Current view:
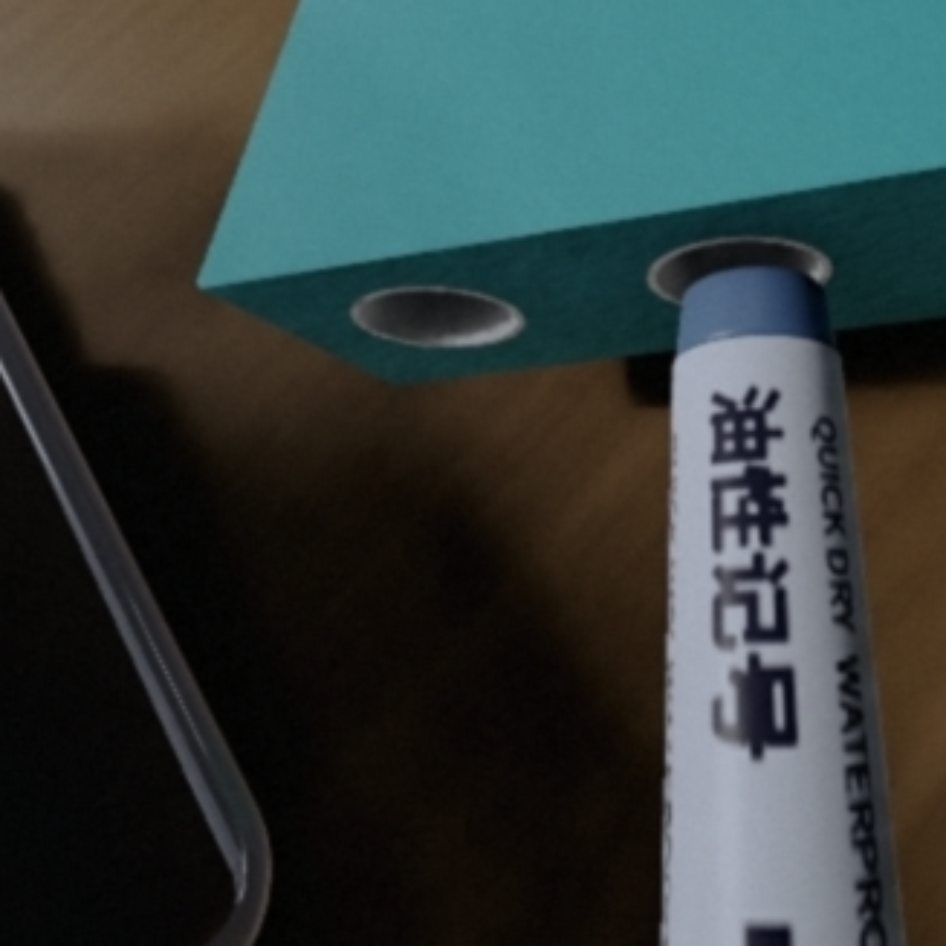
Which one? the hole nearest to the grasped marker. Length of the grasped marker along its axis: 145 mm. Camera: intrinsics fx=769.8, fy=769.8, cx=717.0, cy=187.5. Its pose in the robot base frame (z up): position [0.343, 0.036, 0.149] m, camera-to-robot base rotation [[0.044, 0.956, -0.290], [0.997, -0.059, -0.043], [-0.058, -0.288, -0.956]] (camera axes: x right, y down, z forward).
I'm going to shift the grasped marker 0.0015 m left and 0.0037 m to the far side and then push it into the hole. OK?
Yes. It's already straight, so go ahead.
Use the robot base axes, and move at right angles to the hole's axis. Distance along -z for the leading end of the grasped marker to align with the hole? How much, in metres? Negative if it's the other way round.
0.0035
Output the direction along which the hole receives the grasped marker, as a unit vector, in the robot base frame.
[-0.96, 0.00, -0.27]
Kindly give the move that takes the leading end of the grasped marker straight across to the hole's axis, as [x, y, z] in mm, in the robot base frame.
[1.0, -1.6, -3.5]
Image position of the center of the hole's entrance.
[739, 276]
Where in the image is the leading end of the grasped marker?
[753, 292]
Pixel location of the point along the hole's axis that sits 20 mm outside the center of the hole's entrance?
[747, 456]
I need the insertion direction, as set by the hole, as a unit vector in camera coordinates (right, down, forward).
[-0.03, -0.84, 0.53]
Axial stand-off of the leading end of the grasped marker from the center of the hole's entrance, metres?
0.0037 m
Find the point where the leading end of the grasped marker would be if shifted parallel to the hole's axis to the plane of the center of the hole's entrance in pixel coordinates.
[751, 261]
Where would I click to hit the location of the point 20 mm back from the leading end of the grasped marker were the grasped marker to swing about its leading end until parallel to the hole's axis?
[764, 487]
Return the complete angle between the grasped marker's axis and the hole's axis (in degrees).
1
